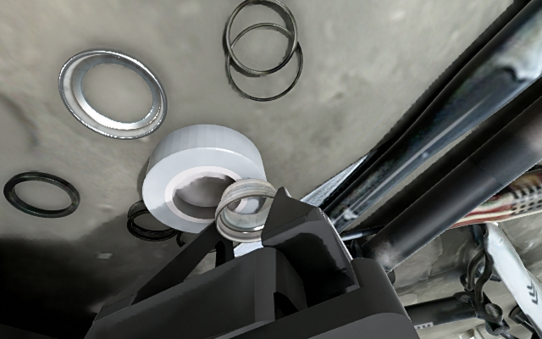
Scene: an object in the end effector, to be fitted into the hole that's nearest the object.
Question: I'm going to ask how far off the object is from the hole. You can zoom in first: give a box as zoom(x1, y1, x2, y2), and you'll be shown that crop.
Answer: zoom(100, 69, 370, 339)
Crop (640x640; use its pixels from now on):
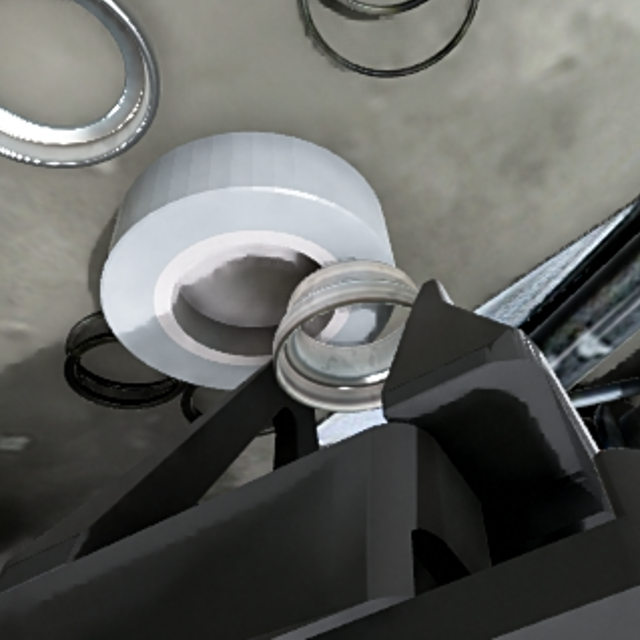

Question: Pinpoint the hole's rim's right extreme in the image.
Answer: (337, 297)

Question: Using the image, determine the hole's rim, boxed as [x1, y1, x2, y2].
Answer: [171, 243, 337, 356]

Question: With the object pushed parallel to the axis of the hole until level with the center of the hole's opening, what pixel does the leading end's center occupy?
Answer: (352, 299)

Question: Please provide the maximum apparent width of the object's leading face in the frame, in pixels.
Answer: 132

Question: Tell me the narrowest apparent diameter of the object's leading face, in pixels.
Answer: 90

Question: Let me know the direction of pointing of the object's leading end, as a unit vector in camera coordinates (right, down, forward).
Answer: [-0.17, -0.64, 0.75]

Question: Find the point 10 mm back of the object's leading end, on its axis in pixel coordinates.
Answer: (358, 337)

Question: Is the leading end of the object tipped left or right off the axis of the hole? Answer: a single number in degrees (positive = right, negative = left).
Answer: 0

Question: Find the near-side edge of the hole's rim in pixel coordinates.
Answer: (247, 243)

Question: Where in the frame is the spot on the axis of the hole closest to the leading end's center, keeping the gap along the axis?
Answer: (256, 312)

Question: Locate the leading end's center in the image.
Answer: (354, 307)

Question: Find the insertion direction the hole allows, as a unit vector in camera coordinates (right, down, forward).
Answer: [-0.17, -0.65, 0.74]

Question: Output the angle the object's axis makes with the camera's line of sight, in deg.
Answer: 47

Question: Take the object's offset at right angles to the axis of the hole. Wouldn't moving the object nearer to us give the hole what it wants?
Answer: Yes

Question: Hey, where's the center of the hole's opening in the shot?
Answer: (256, 304)
